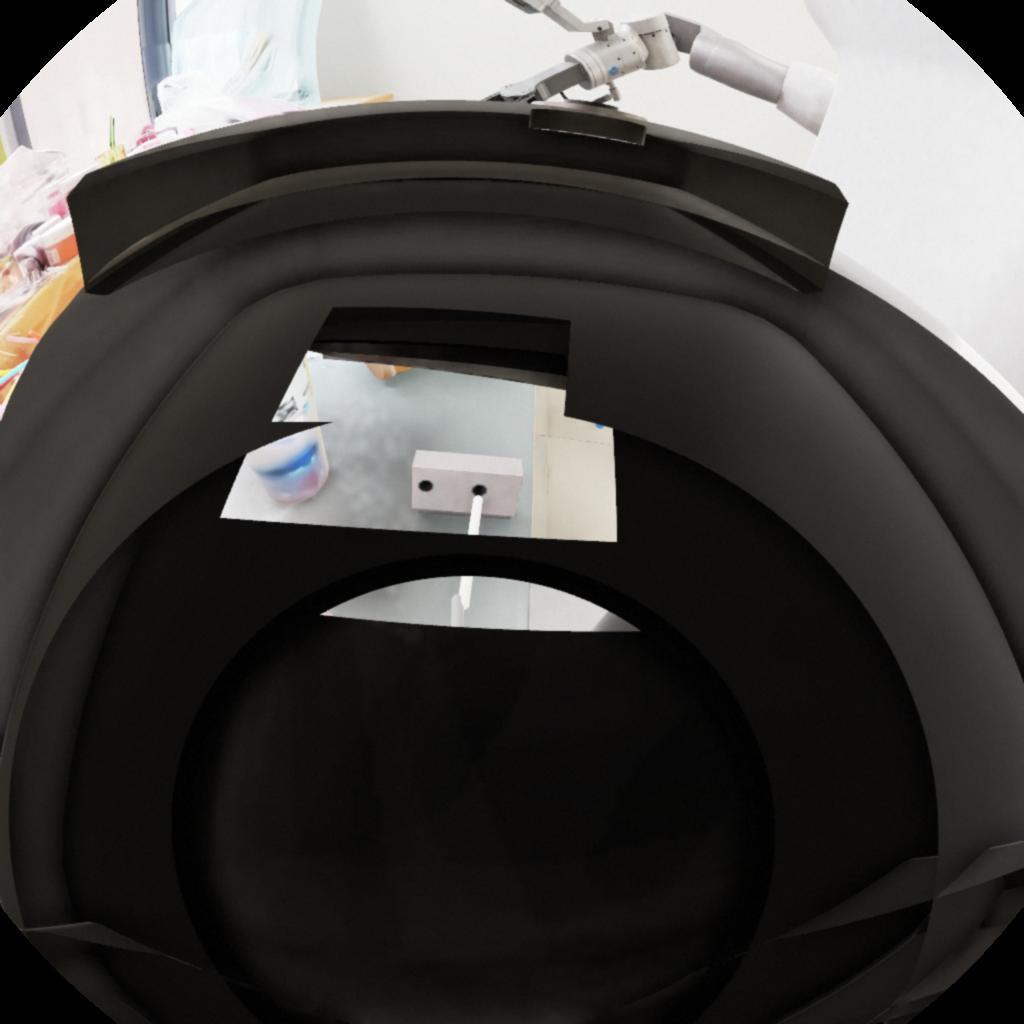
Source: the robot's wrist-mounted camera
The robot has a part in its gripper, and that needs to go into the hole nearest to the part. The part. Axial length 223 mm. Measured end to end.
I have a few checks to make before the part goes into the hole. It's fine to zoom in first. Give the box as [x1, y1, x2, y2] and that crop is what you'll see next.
[420, 450, 520, 550]
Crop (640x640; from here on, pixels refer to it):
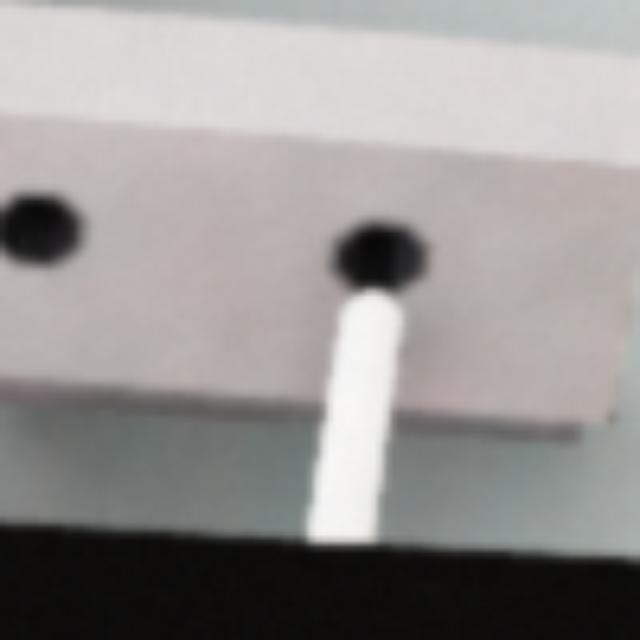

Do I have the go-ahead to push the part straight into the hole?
Yes. It's lined up and straight, so guide it straight in.
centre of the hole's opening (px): (379, 258)
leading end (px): (372, 304)
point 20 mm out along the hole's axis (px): (375, 377)
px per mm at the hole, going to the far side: 7.7
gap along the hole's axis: 7.9 mm
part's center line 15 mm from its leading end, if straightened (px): (368, 396)
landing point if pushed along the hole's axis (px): (374, 258)
